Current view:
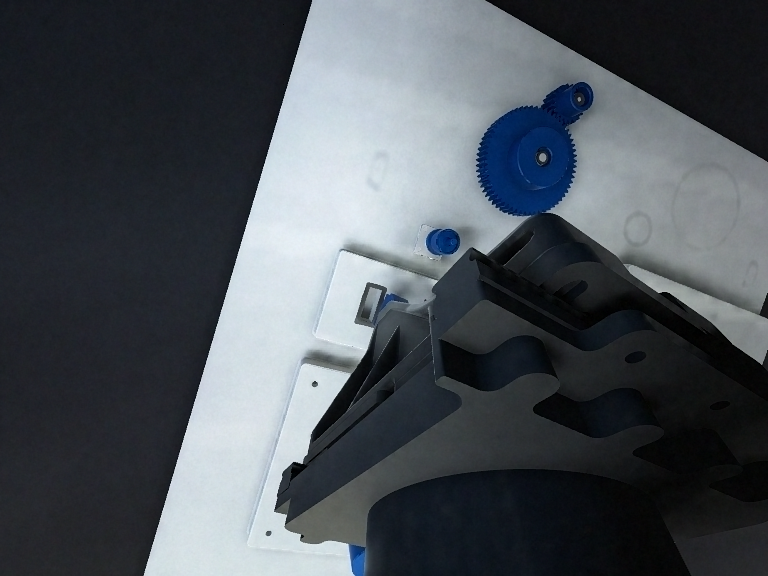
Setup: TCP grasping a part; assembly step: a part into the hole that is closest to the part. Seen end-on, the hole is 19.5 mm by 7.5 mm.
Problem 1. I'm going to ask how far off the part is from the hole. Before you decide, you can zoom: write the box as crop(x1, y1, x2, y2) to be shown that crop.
crop(330, 250, 430, 350)
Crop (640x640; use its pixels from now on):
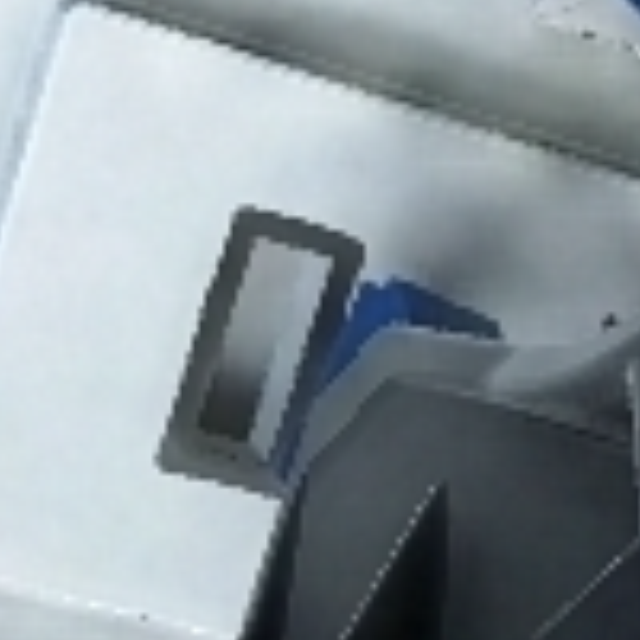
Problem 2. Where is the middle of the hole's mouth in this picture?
[262, 352]
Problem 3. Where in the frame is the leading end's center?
[352, 390]
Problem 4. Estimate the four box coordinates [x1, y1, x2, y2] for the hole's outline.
[188, 234, 335, 468]
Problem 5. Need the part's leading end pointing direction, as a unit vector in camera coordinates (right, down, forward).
[-0.29, -0.14, 0.95]
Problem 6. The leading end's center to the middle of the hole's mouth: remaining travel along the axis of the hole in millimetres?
Unclear from nearly end-on: probably 0 to 10 mm. A look from the side would help.
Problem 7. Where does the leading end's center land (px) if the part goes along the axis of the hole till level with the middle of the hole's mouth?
[339, 379]
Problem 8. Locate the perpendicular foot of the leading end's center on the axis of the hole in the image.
[273, 362]
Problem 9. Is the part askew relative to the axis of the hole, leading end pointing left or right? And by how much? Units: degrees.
Unclear from this view: probably between 23° left and 6° right. I'd look again from closer, or from another side.
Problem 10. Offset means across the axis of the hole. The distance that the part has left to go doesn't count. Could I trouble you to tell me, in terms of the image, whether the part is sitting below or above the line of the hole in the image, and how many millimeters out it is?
Below, 3 mm
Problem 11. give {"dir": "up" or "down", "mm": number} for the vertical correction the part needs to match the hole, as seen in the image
{"dir": "up", "mm": 3}
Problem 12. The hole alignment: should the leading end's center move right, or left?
left
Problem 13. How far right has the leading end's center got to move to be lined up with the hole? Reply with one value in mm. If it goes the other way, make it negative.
-7
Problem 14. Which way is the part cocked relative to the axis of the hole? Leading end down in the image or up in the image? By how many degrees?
Hard to tell from this view: somewhere between 6° up and 23° down. I'd look again from closer, or from another side.
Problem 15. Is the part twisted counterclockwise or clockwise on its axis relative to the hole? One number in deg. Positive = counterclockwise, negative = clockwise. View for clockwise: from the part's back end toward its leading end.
-7
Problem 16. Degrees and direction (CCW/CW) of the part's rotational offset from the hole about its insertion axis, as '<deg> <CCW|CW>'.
7 CW
